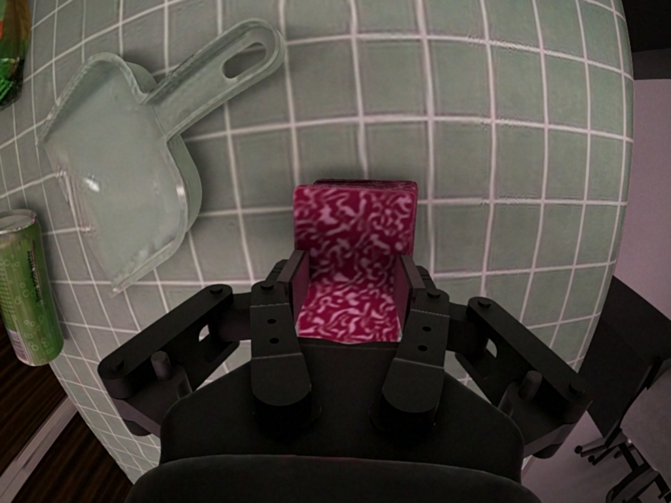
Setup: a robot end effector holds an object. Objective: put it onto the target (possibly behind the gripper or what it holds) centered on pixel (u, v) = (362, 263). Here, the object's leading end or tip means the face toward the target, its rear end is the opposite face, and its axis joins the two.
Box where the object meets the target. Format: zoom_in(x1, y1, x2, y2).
zoom_in(180, 50, 480, 350)
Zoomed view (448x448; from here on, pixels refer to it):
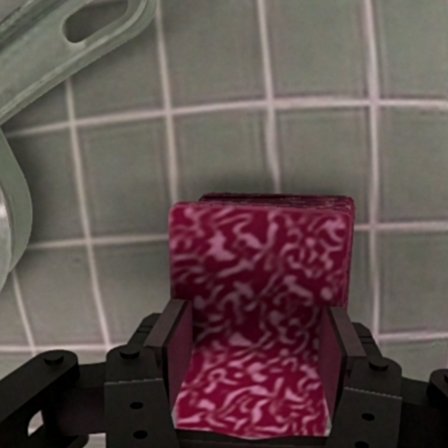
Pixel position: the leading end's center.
(256, 332)
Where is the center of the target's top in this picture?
(271, 318)
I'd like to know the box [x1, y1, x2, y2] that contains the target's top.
[193, 201, 355, 415]
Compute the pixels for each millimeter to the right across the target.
2.6
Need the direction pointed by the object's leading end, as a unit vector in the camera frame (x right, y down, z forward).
[0.06, -0.39, 0.92]
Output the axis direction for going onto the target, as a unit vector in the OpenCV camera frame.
[0.05, -0.37, 0.93]
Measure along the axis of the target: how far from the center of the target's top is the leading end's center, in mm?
19.1 mm
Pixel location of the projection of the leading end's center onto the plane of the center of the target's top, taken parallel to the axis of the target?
(256, 310)
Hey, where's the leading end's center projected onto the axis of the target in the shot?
(272, 341)
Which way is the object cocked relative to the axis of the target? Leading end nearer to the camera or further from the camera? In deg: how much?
Nearer, 1°
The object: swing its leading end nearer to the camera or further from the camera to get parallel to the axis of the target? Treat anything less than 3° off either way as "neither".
neither
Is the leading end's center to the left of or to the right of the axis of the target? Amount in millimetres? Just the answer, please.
Left, 5.5 mm
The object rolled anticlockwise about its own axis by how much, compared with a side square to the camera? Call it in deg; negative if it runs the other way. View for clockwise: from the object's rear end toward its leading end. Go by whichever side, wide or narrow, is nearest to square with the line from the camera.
-1
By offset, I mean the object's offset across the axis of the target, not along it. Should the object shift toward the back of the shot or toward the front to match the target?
Toward the back
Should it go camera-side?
No.
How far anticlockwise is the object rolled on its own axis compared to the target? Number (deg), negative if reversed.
-1
